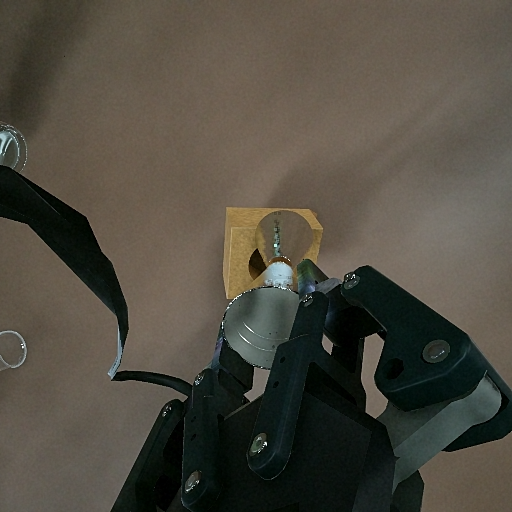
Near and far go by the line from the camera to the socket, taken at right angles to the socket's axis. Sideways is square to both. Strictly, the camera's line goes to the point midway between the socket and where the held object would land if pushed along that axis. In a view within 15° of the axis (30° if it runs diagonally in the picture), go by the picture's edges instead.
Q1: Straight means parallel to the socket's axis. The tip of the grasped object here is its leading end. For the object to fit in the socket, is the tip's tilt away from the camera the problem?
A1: Yes
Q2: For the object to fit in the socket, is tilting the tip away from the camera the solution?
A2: No
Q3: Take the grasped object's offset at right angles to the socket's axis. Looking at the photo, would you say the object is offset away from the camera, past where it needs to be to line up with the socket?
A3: No
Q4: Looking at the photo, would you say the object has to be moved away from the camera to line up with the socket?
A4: Yes
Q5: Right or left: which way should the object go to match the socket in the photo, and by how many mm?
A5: Left, 13.5 mm
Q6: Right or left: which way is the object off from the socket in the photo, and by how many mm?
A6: Right, 13.5 mm
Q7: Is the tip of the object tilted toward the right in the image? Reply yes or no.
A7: yes
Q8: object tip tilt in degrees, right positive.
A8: 13
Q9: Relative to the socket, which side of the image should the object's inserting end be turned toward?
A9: Left
